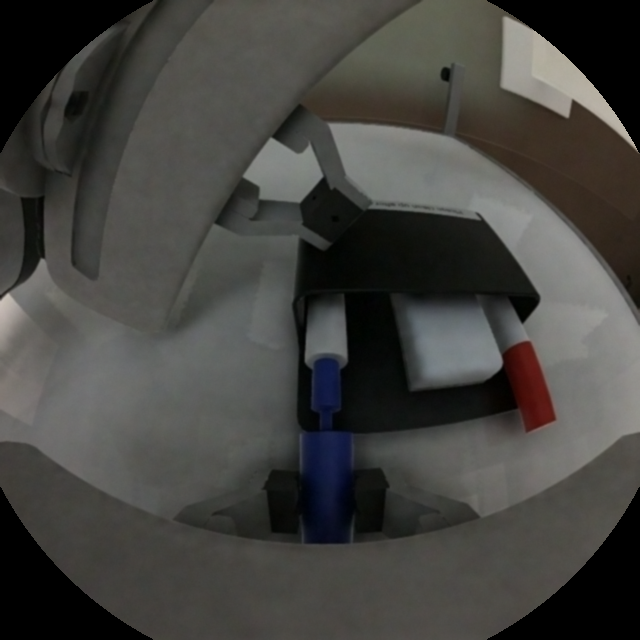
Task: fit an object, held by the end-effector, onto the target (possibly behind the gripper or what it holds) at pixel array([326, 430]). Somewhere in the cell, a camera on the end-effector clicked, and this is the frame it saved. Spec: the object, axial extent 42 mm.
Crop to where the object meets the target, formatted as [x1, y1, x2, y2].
[280, 410, 410, 540]
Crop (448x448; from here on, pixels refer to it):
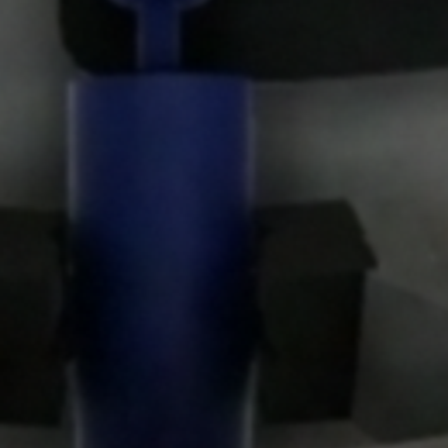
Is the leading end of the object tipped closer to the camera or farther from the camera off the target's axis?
closer
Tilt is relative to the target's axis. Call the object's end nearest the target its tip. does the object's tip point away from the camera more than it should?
no
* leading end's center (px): (160, 84)
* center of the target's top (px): (158, 70)
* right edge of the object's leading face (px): (251, 82)
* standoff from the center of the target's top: 0.0016 m
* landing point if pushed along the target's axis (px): (160, 70)
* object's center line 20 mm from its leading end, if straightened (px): (162, 271)
